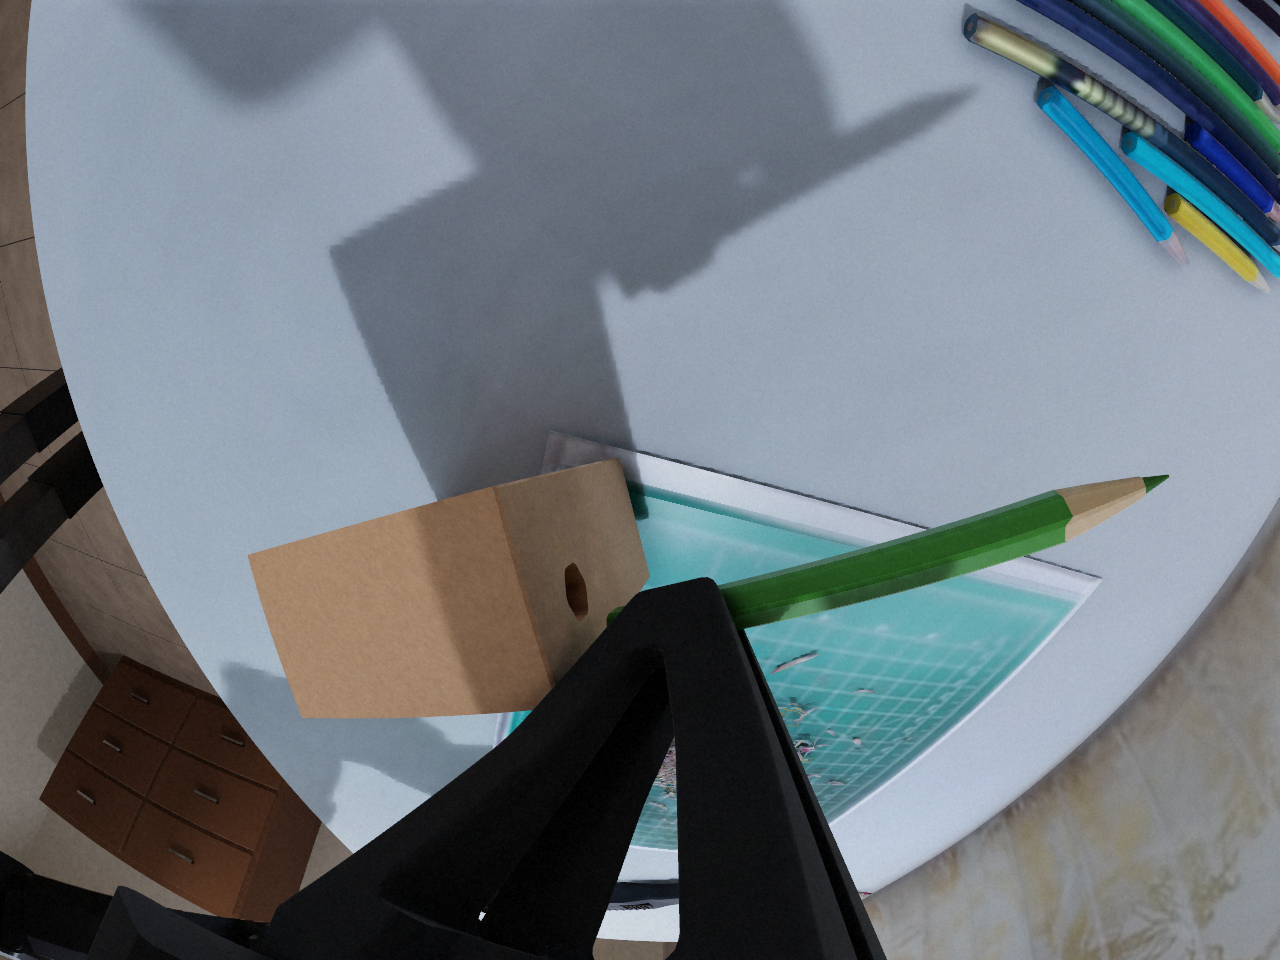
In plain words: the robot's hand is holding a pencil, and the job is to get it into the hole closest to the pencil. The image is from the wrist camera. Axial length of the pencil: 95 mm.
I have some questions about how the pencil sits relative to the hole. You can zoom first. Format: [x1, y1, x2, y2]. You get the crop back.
[480, 480, 760, 760]
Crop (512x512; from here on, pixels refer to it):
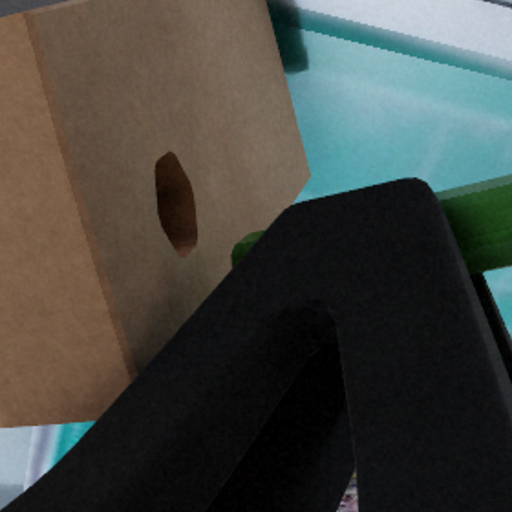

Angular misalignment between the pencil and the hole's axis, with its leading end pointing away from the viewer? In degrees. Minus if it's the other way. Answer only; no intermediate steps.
+14

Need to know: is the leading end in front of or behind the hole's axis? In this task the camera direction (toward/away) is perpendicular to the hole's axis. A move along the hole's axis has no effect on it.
behind

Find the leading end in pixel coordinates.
(249, 273)

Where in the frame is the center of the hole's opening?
(176, 204)

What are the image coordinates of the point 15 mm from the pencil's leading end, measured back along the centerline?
(388, 247)

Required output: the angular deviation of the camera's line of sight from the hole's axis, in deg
69 degrees

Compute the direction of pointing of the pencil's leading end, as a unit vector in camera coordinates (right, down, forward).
[-0.85, 0.28, 0.44]

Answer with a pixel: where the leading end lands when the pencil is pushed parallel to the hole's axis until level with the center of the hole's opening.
(197, 282)
